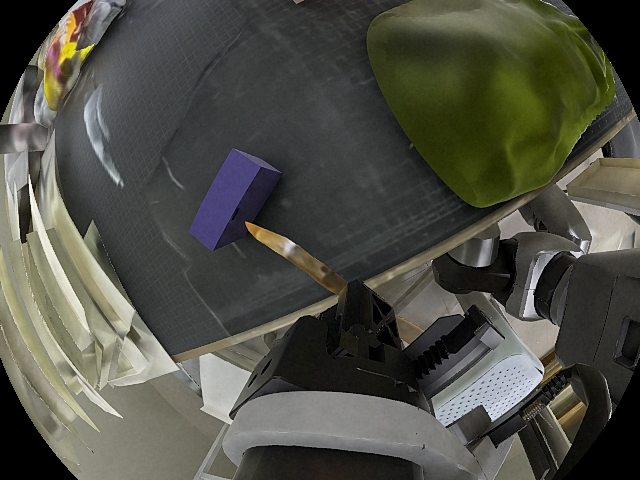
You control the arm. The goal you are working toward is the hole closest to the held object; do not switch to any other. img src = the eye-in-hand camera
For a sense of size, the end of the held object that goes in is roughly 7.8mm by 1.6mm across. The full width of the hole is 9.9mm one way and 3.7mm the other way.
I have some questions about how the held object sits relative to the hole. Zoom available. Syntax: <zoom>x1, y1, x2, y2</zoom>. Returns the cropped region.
<zoom>210, 190, 310, 290</zoom>
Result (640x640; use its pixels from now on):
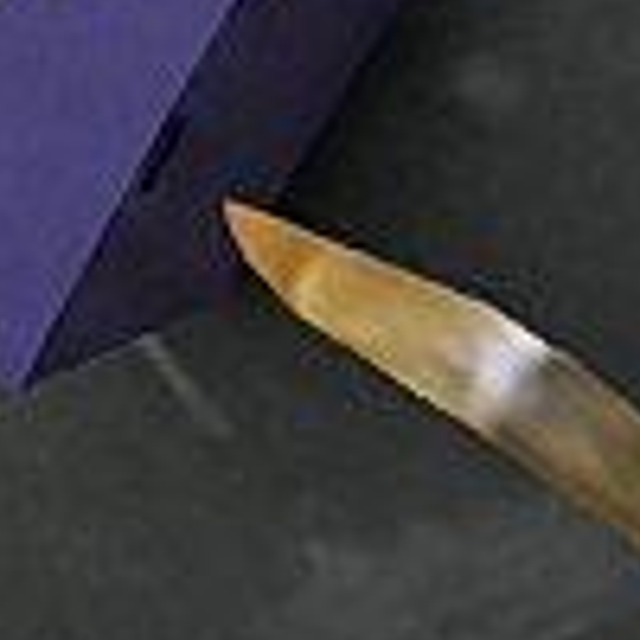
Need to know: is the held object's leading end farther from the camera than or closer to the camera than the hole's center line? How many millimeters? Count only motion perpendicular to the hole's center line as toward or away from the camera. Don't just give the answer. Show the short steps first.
Leading end at [222, 205], hole at [162, 156]
Gap along the axis ≈ 7.5 mm
Pushed straight in, it lands at [165, 162]
Its miss has a component of 6.2 px farther from the camera
Scale that way ≈ 3.26 px/mm
Offset = 6.2 / 3.26 = 1.9 mm
Final answer: farther, 1.9 mm
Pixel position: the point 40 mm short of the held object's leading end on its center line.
[549, 442]
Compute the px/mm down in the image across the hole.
10.1
